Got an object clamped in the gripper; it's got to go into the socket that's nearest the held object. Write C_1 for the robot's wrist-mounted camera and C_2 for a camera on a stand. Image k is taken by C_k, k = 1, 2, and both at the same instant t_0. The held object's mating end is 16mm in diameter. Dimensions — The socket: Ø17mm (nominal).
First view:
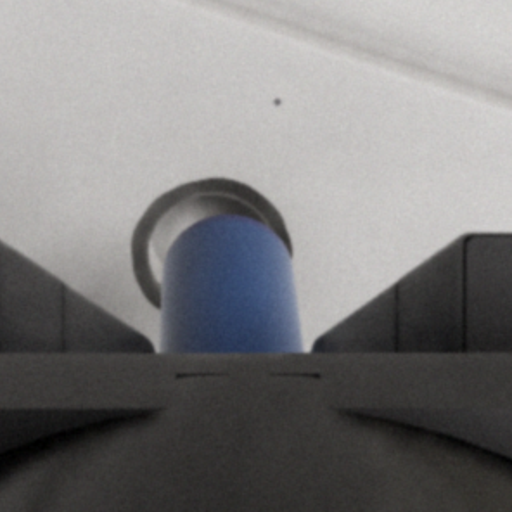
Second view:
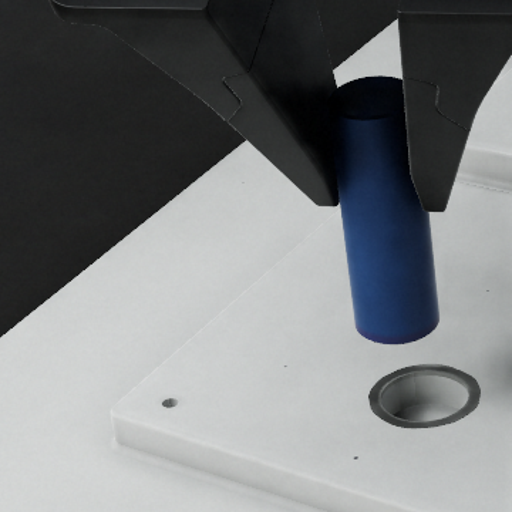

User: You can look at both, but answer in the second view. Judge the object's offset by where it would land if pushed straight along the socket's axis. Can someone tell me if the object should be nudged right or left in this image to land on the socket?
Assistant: It should be nudged right.
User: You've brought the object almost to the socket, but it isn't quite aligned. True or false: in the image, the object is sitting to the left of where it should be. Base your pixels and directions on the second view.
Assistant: True
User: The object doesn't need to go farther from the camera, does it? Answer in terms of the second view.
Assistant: Yes, it does.
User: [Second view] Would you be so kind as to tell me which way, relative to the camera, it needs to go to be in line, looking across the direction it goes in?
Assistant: Away from the camera
